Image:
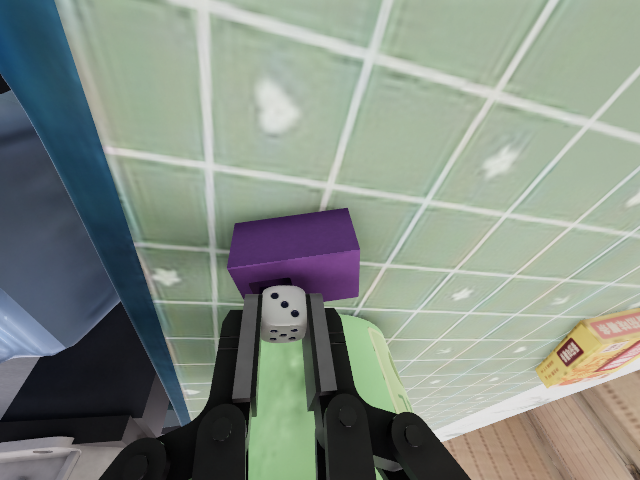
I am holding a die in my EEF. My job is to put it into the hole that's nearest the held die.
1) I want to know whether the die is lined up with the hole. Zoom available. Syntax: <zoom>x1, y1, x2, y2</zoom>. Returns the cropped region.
<zoom>230, 240, 340, 350</zoom>
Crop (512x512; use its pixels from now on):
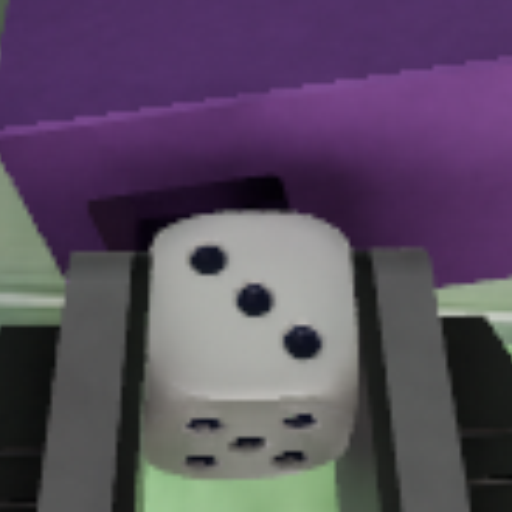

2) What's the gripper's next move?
Swing the die's back end 4° toward the camera, pivoting on its leading end. Twist it 14° counterclockwise, as seen from its back end. Shift the die 0.0041 m left and 0.0044 m away from the camera. Then guide it straight in.
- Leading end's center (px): (246, 257)
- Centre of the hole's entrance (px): (202, 242)
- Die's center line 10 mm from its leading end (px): (248, 359)
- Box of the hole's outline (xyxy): [83, 172, 309, 305]
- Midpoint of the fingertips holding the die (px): (246, 376)
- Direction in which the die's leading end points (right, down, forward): [-0.10, -0.75, 0.65]
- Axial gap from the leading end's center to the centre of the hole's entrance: 0.0048 m
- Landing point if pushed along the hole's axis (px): (246, 214)
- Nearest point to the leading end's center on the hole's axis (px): (202, 285)
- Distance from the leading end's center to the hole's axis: 0.0060 m
